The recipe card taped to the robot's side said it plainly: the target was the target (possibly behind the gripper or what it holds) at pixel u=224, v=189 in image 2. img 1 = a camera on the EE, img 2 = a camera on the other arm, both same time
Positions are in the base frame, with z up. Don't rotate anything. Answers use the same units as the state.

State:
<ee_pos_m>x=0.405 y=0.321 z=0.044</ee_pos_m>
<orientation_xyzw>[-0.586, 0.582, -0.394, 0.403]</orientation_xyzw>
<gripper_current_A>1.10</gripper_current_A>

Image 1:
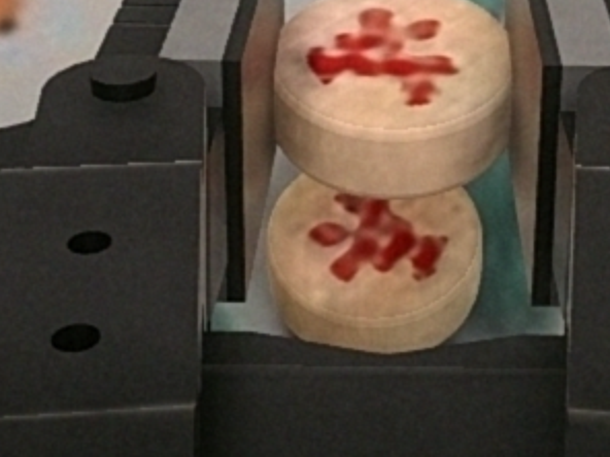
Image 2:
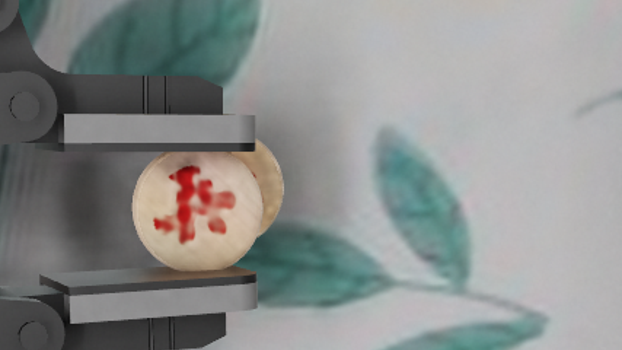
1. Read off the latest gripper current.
1.10 A
